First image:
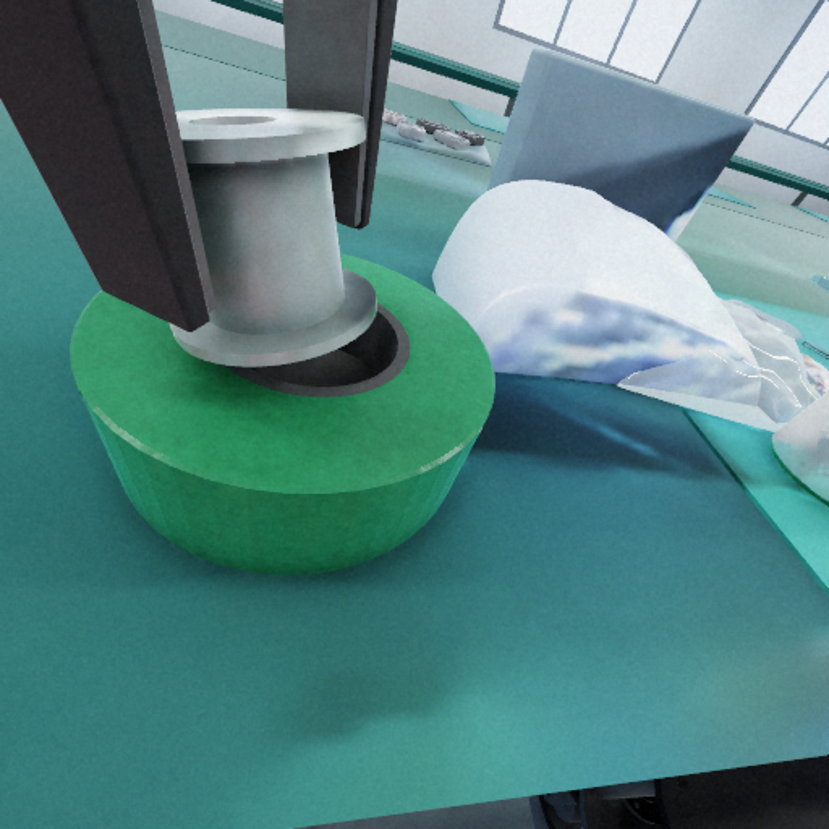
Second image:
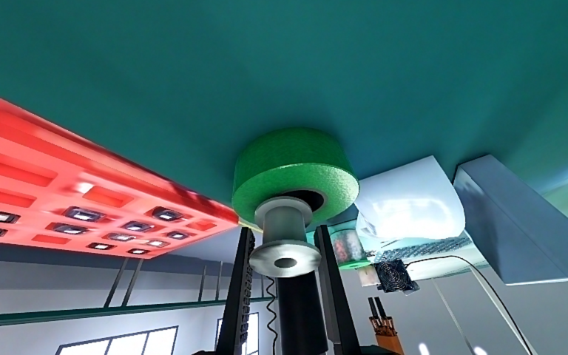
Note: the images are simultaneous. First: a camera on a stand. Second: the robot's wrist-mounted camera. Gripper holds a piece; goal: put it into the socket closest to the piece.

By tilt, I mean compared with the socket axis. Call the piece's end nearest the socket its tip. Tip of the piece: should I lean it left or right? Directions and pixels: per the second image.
Left.
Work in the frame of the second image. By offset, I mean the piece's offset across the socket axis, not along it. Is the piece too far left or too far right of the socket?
left
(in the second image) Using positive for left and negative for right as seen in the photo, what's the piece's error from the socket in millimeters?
+12.6 mm
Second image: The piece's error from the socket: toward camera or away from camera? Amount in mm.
Toward camera, 3.5 mm.
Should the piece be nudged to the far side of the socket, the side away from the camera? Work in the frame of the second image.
Yes
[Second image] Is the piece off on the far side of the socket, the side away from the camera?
No
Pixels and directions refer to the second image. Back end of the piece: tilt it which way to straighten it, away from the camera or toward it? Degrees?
Away from the camera, 14°
